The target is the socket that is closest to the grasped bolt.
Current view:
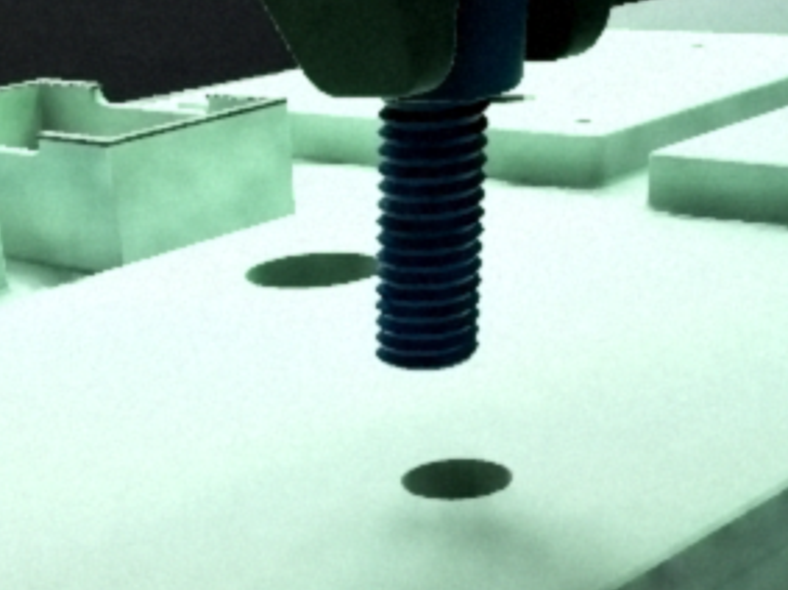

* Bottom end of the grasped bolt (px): (426, 354)
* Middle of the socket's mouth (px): (456, 477)
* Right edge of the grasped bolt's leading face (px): (478, 354)
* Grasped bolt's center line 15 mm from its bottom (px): (431, 160)
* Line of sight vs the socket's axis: 69 degrees

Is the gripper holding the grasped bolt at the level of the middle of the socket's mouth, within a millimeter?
No
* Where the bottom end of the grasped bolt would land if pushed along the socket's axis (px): (430, 473)
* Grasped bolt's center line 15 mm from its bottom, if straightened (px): (419, 158)

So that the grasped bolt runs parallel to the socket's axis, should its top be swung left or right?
Left

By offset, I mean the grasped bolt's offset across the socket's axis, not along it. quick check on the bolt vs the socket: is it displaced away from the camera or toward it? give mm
away from the camera, 1 mm

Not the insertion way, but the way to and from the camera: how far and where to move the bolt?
1 mm closer to the camera

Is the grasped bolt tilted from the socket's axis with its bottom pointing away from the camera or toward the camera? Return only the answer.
Away

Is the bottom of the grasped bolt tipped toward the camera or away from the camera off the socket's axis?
Away
